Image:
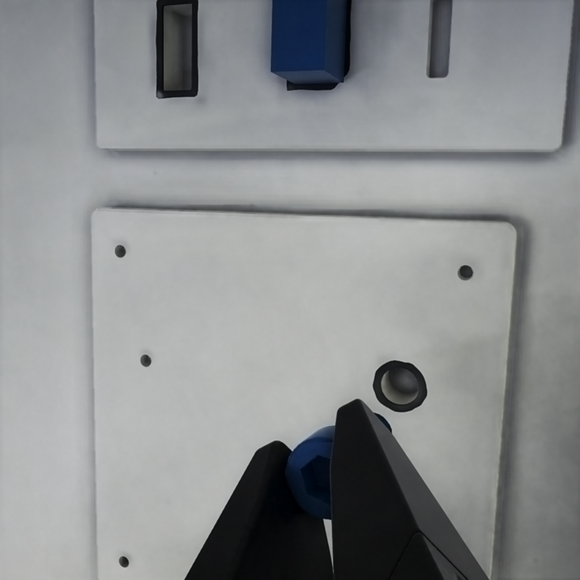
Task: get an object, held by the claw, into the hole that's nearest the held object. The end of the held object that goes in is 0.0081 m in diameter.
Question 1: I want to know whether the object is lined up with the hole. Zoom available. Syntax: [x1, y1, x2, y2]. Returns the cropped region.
[330, 330, 490, 490]
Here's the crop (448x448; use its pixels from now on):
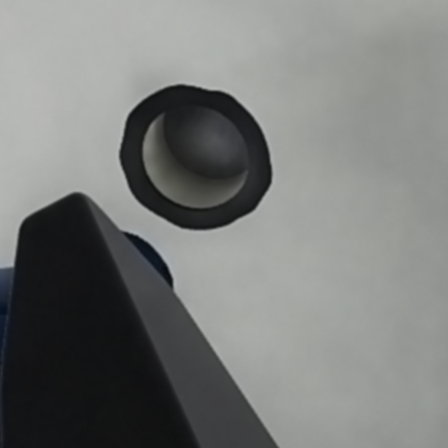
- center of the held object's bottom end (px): [115, 286]
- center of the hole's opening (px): [194, 158]
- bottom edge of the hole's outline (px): [193, 211]
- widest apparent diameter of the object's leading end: 123 px
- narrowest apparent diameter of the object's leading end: 111 px
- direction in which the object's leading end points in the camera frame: [0.37, -0.05, 0.93]
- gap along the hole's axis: 31.7 mm
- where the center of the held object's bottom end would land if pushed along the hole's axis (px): [198, 162]
